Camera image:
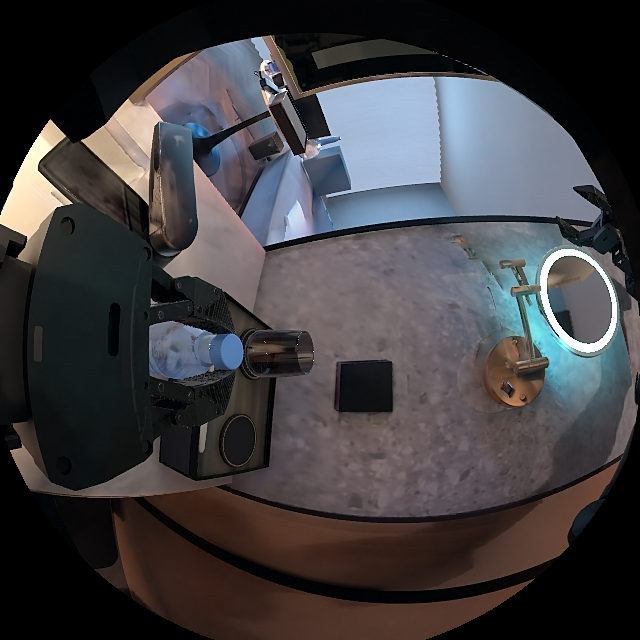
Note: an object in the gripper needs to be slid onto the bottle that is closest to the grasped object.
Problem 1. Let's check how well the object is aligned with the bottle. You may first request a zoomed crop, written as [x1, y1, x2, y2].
[160, 310, 260, 410]
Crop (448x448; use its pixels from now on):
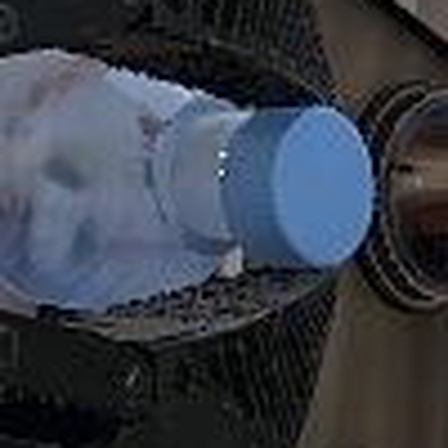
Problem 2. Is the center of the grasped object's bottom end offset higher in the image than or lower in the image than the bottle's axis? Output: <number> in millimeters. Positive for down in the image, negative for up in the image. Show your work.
Leading end at (274, 187), bottle at (249, 175)
Gap along the axis ≈ 6.6 mm
Pushed straight on, it lands at (250, 188)
Its miss has a component of 12.7 px down in the image
Scale that way ≈ 5.12 px/mm
Offset = 12.7 / 5.12 = 2.5 mm
Answer: +2.5
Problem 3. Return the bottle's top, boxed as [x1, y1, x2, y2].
[203, 110, 291, 240]
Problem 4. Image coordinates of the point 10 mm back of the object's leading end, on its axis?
(312, 187)
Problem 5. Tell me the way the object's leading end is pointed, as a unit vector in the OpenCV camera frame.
[-0.95, 0.08, 0.31]
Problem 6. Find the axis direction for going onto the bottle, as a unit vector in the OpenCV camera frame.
[-0.95, 0.09, 0.32]
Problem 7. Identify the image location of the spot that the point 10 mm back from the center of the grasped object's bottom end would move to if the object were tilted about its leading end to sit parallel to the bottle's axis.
(312, 187)
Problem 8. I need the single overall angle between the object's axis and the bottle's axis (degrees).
0°
